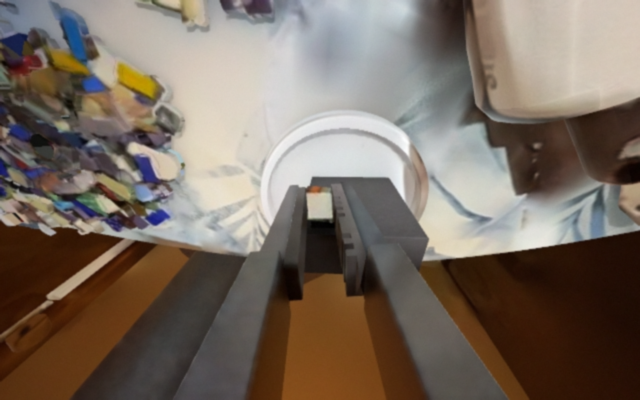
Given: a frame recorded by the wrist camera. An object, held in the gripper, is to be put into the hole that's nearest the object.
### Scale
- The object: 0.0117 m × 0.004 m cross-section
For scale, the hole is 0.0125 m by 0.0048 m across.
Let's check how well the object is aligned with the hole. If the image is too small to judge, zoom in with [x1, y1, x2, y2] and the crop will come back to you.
[270, 160, 370, 260]
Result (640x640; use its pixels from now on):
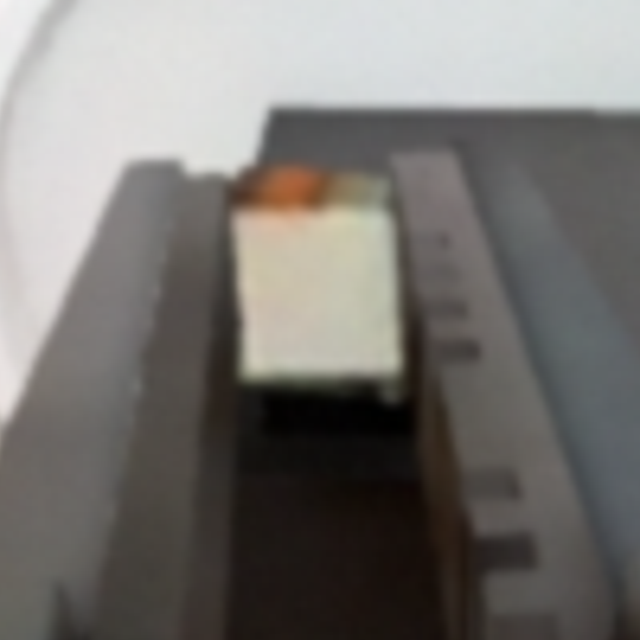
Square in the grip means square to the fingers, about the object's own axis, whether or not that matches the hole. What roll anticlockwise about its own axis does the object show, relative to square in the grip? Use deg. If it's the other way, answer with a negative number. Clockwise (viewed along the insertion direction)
-16
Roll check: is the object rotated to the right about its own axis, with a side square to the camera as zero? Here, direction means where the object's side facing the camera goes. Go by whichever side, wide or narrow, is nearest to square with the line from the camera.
no
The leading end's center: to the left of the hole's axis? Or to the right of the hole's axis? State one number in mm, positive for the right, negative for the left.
-2
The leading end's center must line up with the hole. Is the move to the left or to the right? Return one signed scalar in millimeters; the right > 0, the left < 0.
2
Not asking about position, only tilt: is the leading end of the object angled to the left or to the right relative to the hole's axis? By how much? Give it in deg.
0°
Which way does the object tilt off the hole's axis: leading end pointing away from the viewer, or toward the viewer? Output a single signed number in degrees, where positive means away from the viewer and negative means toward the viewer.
0
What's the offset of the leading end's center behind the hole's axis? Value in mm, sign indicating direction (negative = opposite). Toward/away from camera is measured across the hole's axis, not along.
0
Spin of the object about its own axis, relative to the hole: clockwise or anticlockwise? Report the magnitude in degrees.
10° clockwise
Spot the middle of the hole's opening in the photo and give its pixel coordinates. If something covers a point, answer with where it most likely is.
(349, 414)
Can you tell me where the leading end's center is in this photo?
(325, 374)
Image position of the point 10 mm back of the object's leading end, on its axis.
(324, 244)
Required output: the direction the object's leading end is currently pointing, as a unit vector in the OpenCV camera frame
[0.01, 0.88, 0.48]
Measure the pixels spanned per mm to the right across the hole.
14.4
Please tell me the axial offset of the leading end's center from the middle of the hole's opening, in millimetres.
4
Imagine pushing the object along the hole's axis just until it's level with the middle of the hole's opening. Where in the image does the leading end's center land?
(325, 418)
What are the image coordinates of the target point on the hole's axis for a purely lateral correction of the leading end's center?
(349, 370)
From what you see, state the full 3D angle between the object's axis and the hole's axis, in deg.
1
